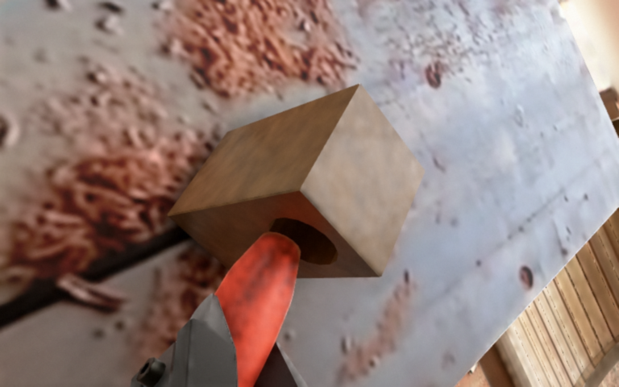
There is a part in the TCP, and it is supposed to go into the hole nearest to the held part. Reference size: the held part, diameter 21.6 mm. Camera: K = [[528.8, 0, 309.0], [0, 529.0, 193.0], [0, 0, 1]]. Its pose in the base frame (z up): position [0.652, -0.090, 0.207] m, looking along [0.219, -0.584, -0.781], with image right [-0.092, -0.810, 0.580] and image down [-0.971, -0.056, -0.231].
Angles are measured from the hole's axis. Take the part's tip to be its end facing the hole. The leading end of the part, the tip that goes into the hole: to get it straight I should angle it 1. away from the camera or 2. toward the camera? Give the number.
2
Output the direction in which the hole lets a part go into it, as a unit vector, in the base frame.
[0.80, -0.60, 0.00]
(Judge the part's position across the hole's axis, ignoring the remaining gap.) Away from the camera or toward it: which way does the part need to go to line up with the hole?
toward
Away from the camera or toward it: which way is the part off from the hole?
away
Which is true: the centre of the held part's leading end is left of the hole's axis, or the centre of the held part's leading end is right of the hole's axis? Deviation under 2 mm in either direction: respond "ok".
left
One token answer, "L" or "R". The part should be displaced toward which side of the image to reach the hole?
R
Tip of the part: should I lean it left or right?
Right.
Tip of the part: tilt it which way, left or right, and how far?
2.1° to the right
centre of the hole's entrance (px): [302, 242]
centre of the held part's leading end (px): [280, 245]
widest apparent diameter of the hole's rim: 76 px
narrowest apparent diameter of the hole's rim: 34 px
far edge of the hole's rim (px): [294, 256]
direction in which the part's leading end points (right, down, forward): [0.36, -0.72, 0.59]
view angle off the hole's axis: 63.2 degrees
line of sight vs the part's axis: 60.5 degrees
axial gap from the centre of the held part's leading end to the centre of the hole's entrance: 4.1 mm
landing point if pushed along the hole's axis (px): [286, 235]
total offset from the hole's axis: 5.9 mm
